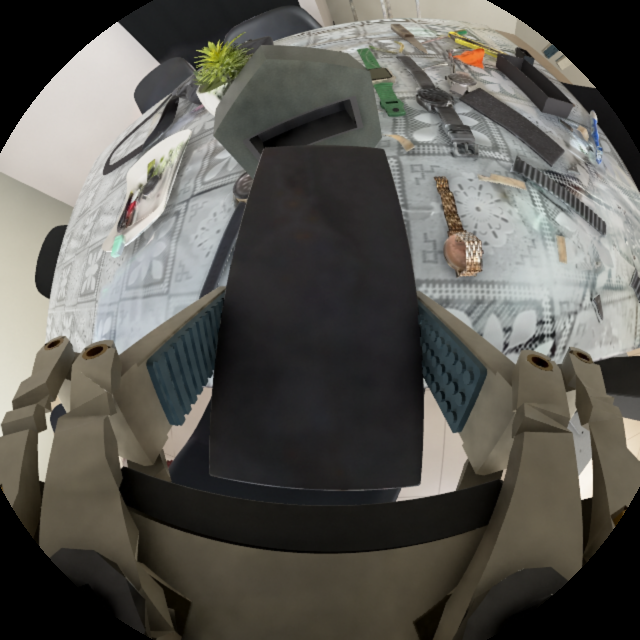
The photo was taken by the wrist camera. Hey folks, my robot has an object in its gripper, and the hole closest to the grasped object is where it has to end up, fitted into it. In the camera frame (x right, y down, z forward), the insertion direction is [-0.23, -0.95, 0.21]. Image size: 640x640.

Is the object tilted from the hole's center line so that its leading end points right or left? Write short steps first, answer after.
Leading end at (323, 160)
50 mm back along its center line: (320, 223)
If it were straight, that would be at (349, 228)
The difference has a component of 24.9 px left
At about 2.19 px/mm, that's 24.9 / 2.19 = 11.4 mm
Its rear end leans asin(11.4 / 50) = 13° that way, so its leading end points right
Answer: right

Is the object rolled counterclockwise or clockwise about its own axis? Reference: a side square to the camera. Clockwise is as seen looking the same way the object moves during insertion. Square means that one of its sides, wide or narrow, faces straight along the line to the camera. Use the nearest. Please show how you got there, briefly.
Across its leading end, its midline runs from (266, 162) to (381, 163)
Square to the camera, that would run from (266, 160) to (380, 165)
So it's rolled about 3° counterclockwise
Answer: counterclockwise

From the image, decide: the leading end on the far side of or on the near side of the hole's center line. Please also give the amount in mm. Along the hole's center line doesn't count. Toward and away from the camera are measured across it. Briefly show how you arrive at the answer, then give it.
Leading end at (323, 160), hole at (304, 130)
Gap along the axis ≈ 40.0 mm
Pushed straight in, it lands at (309, 125)
Its miss has a component of 3.4 px to the near side
Scale that way ≈ 1.13 px/mm
Offset = 3.4 / 1.13 = 3.0 mm
Answer: near side, 3.0 mm

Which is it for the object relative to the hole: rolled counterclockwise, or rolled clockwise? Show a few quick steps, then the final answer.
Across its leading end, its midline runs from (266, 162) to (381, 163)
Matched to the hole, that would run from (271, 174) to (381, 150)
So it's rolled about 17° clockwise
Answer: clockwise

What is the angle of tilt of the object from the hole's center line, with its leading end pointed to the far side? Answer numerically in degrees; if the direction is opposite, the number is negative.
10

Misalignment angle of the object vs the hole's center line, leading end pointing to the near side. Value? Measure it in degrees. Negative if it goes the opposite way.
-10

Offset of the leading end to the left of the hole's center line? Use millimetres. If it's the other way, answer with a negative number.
-4.1

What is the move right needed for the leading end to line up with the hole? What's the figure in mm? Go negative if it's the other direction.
-4.1
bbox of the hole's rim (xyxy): [248, 99, 357, 162]
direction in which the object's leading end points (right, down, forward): [0.04, -0.95, 0.32]
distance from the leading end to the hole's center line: 5.0 mm
